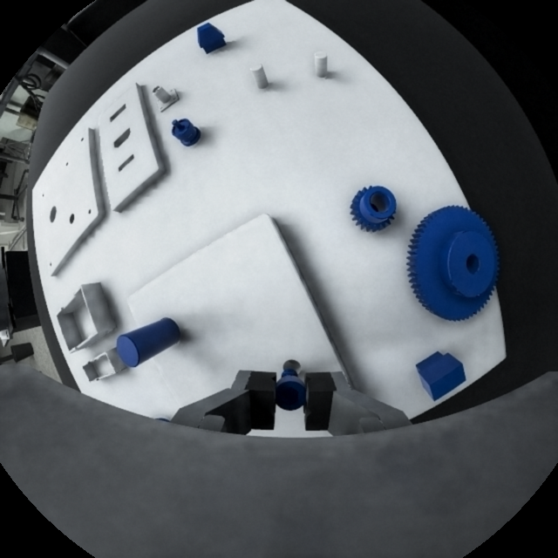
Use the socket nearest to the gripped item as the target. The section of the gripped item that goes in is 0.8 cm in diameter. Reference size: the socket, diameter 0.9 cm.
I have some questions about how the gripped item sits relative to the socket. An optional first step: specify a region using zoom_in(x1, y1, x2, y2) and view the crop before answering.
zoom_in(250, 330, 350, 430)
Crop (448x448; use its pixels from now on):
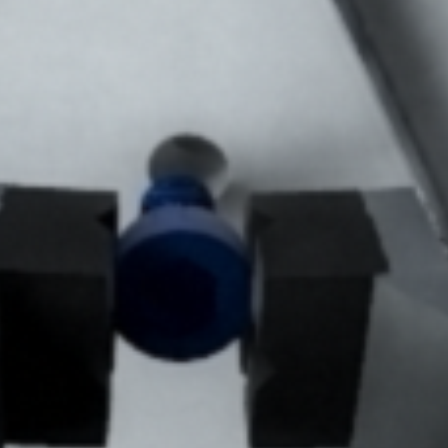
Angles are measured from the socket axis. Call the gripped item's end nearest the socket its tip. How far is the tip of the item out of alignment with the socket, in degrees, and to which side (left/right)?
5 degrees, left
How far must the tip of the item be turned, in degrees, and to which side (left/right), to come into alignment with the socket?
5 degrees, right
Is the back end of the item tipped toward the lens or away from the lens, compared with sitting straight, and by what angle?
Toward the lens, 13°
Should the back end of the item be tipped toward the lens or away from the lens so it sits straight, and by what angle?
Away from the lens, 13°
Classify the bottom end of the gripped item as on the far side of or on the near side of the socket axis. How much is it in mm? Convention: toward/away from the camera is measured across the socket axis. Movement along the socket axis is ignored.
far side, 2.5 mm
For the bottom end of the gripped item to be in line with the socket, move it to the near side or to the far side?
near side
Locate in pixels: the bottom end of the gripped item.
(176, 207)
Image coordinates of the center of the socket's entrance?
(188, 170)
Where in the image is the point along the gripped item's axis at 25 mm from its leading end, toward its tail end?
(180, 285)
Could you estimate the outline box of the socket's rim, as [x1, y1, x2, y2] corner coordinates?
[149, 135, 228, 205]
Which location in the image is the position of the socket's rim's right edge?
(227, 179)
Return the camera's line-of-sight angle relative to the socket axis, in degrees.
27°
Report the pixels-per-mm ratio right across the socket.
8.9
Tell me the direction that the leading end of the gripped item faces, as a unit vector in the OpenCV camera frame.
[0.03, 0.13, 0.99]
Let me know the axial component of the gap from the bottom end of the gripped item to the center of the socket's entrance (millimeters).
4.6 mm
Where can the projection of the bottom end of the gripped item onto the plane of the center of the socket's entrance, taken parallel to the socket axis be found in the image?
(181, 188)
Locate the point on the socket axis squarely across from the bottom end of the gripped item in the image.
(184, 188)
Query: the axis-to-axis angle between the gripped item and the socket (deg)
14°
